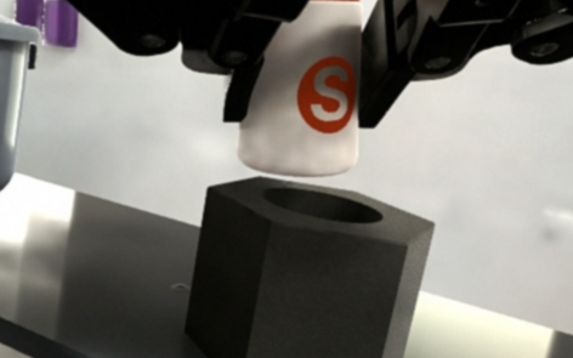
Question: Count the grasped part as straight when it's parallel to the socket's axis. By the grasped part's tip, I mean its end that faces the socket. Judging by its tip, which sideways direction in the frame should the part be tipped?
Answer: Left
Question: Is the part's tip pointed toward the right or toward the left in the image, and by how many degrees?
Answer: Toward the right, 7°
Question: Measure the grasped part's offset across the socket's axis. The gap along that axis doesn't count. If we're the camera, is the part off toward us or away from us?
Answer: toward us
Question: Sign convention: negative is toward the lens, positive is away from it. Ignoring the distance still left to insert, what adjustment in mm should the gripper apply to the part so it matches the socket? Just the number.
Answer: 2.8
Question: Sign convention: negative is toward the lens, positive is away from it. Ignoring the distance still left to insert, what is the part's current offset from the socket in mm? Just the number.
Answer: -2.8
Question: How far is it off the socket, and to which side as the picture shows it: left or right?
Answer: 9.4 mm to the left
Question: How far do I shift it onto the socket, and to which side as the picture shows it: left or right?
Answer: 9.4 mm to the right
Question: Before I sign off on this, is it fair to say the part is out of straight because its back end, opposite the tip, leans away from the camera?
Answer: No
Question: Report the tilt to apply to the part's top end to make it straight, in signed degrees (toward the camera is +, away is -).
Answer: -5°
